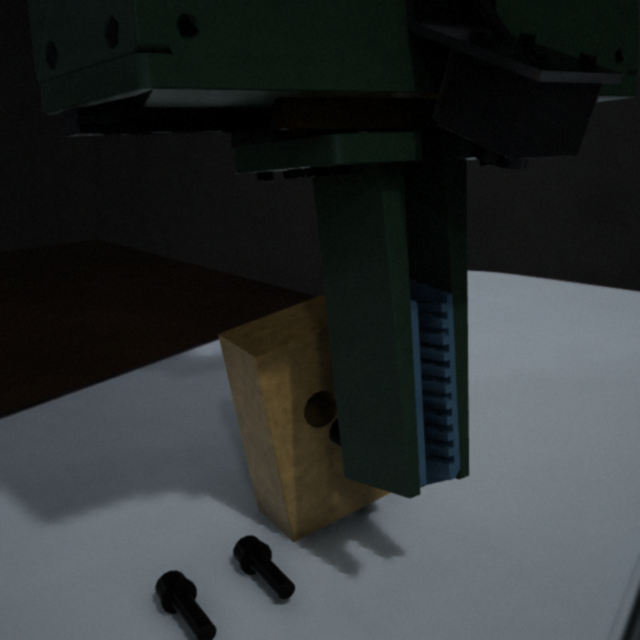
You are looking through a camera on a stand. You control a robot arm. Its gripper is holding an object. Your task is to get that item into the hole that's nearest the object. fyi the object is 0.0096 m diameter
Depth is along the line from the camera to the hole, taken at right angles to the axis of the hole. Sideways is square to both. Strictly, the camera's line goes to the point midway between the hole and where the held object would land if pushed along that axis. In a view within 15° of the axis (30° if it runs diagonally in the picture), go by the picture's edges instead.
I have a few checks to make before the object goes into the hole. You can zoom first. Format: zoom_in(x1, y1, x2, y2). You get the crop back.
zoom_in(280, 370, 380, 470)
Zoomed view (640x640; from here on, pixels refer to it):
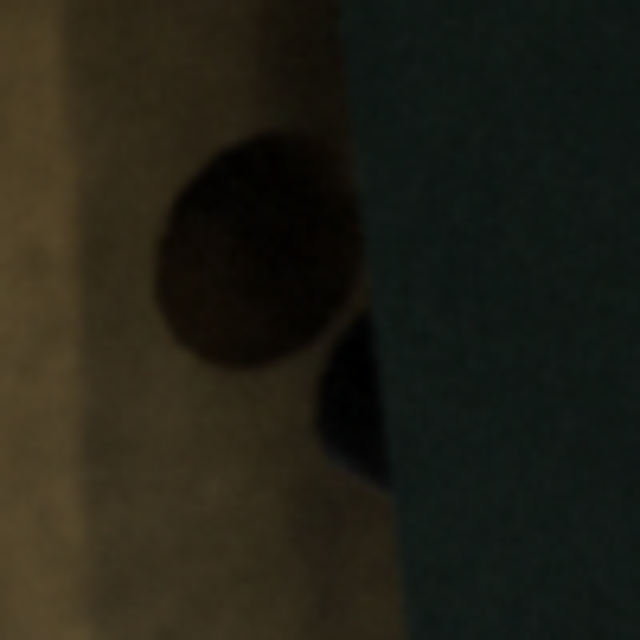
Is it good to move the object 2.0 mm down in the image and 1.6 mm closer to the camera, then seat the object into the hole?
No. That move goes the wrong way. Tilt the object's rear end 5 degrees down in the image and 7 degrees closer to the camera, pivoting on its leading end. Shift the object 2.0 mm up in the image and 1.6 mm closer to the camera. Then push it straight in.
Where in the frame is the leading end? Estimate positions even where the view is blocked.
(388, 386)
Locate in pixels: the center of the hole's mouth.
(263, 251)
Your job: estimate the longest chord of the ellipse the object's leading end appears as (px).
195
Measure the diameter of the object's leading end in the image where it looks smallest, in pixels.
130
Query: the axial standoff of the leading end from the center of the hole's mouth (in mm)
10.4
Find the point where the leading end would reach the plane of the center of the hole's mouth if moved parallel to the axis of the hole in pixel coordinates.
(262, 304)
